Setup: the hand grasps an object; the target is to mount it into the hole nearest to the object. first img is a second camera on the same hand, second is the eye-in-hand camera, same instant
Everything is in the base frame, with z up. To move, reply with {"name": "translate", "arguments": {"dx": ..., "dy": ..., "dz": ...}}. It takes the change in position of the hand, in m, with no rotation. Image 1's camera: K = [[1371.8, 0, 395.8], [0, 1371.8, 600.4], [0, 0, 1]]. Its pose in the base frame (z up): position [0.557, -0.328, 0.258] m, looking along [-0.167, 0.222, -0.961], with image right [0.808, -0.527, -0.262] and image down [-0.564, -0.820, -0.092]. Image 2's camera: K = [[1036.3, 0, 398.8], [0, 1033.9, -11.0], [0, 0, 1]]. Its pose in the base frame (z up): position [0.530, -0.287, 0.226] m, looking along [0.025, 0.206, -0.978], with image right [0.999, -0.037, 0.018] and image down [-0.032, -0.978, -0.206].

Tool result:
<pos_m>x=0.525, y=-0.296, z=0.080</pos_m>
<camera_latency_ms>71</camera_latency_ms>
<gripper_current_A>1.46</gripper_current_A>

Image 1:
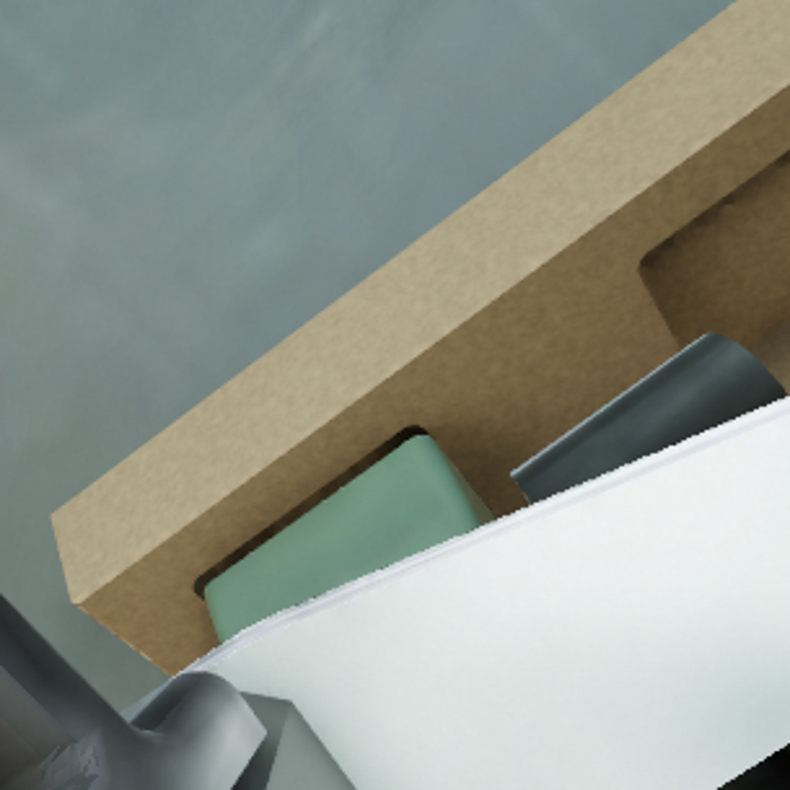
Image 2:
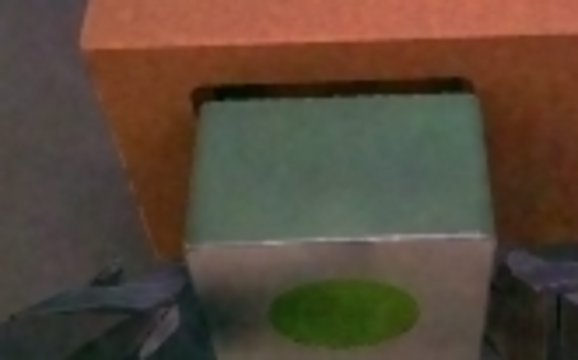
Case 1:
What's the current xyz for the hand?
x=0.525, y=-0.296, z=0.080

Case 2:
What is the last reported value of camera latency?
71 ms
